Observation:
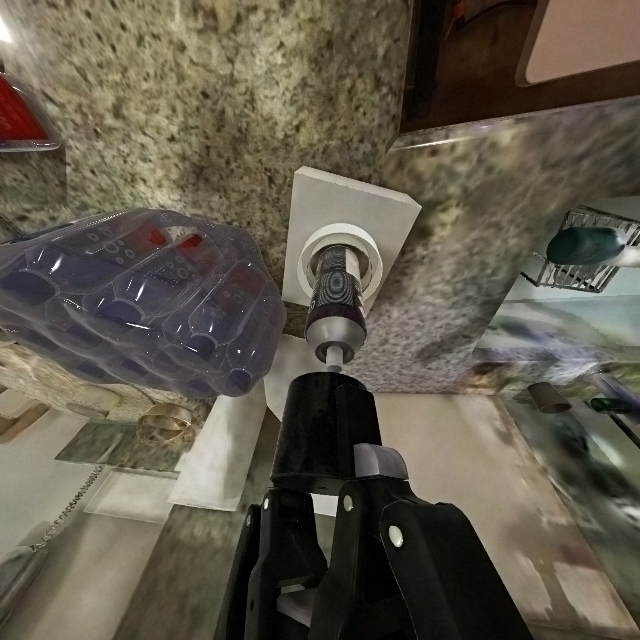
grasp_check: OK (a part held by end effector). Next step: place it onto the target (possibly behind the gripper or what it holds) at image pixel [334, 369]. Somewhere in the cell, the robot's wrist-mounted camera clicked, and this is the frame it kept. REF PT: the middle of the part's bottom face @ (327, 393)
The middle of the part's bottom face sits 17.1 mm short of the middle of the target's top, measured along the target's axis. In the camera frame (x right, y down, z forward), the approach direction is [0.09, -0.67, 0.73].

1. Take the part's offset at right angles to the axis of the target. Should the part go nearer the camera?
Yes
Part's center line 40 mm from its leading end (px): (323, 468)
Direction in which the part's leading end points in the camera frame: [0.09, -0.67, 0.74]
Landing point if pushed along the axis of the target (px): (329, 371)
